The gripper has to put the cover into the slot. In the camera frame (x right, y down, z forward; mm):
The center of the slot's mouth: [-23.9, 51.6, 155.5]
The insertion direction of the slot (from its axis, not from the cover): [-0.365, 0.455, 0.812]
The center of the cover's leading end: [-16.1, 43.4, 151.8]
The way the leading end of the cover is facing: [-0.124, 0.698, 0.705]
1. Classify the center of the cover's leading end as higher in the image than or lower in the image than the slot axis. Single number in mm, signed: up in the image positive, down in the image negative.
5.4
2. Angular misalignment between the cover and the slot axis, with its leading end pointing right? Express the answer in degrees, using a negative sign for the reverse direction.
14
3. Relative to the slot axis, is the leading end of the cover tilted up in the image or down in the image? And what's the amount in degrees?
down, 15°
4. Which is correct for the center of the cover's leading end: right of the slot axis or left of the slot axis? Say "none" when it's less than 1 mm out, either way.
right
